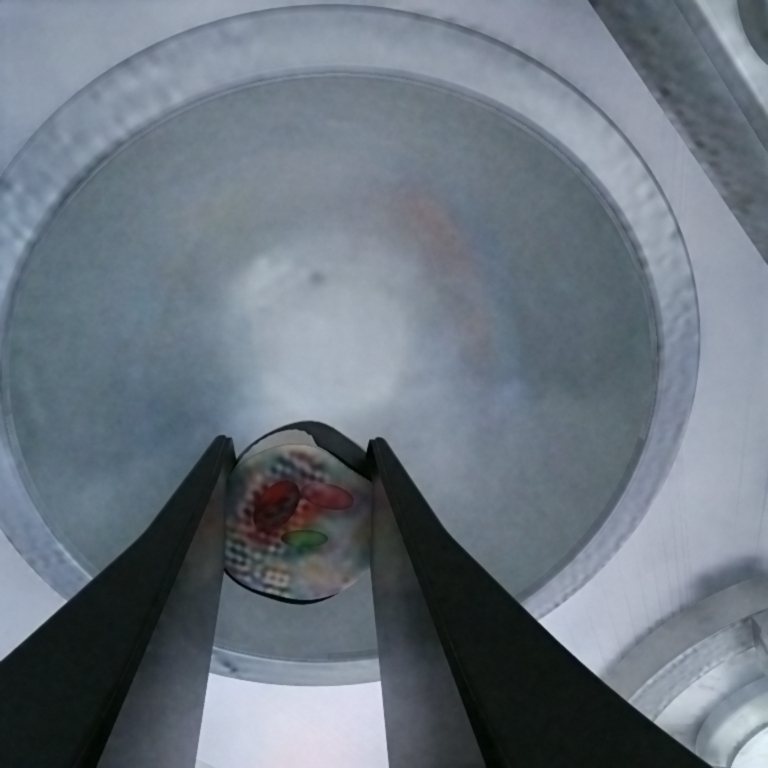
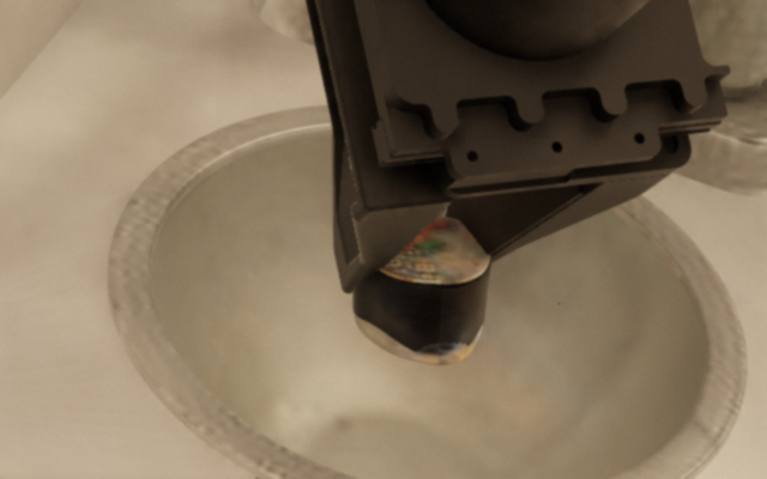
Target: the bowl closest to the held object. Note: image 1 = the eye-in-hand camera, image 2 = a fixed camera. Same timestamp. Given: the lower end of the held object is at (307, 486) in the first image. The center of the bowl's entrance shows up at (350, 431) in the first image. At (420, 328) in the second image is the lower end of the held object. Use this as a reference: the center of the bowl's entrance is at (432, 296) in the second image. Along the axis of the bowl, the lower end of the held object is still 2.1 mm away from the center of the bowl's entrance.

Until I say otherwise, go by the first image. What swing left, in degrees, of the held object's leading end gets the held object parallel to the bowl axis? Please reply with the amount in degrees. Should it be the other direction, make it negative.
-0.6

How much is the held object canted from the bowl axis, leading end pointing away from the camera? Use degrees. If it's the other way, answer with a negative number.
6.7

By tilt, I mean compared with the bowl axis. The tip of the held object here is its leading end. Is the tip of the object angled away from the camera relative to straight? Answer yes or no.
yes

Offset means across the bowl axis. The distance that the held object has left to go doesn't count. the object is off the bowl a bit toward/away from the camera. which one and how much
away, 12.0 mm

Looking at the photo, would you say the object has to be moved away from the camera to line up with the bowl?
No
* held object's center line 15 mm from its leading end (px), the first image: (307, 521)
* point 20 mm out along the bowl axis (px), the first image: (357, 482)
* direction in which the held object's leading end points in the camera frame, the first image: [-0.13, -0.31, 0.94]
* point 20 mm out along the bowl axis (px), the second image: (448, 234)
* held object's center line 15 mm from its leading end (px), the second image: (429, 277)
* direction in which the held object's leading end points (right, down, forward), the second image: [-0.14, 0.84, 0.53]
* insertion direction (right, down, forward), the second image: [-0.18, 0.77, 0.62]
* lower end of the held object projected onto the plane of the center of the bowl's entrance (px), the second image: (419, 335)
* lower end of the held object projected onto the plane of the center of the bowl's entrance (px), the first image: (307, 481)

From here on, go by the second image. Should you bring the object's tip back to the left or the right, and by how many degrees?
The left, 3.5°
